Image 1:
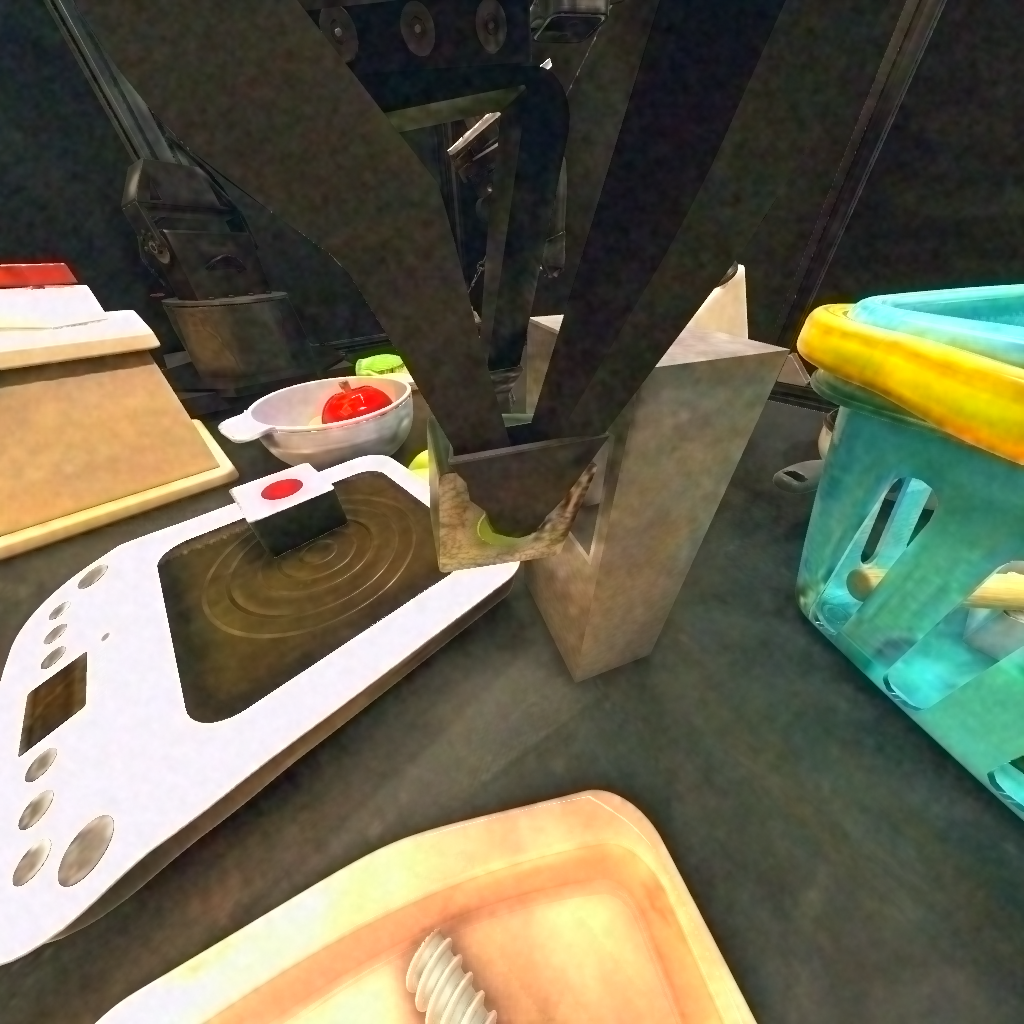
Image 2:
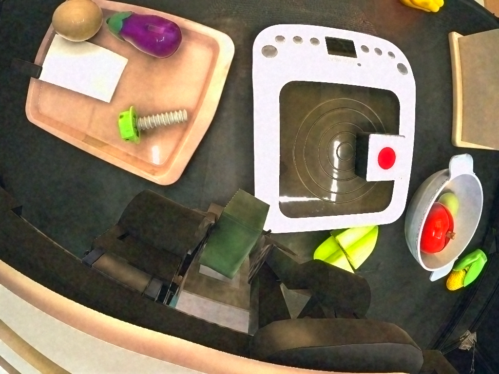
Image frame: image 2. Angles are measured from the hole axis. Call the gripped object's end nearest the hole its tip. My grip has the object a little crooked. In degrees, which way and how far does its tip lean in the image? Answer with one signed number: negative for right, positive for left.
3°
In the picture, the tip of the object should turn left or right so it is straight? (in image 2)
right
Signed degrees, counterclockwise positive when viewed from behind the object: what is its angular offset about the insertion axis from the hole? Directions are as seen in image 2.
-11
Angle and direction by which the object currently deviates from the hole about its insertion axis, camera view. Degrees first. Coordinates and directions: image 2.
11° clockwise
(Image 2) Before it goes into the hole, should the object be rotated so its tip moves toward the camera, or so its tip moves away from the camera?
It should be rotated so its tip moves toward the camera.
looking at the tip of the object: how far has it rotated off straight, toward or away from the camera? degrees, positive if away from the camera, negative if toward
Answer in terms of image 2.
+6°
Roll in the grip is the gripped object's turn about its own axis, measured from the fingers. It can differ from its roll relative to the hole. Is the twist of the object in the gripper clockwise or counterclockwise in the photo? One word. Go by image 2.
clockwise
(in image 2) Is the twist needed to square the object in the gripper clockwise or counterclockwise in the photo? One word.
counterclockwise
